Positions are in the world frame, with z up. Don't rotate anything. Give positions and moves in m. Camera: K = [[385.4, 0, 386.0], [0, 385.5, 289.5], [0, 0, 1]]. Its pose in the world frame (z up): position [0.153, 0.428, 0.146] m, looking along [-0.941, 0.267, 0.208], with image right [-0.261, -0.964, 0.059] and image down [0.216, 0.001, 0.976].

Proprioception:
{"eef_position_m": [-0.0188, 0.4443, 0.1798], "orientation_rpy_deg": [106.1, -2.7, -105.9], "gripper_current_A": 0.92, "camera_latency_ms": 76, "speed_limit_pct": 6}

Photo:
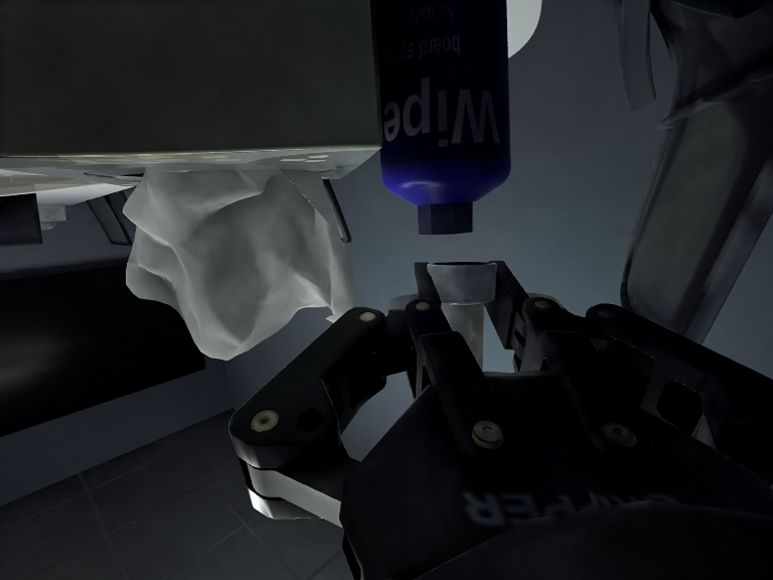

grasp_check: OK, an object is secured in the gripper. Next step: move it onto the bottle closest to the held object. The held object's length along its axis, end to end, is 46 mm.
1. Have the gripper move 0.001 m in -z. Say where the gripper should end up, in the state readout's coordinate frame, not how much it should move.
[-0.0188, 0.4443, 0.1788]
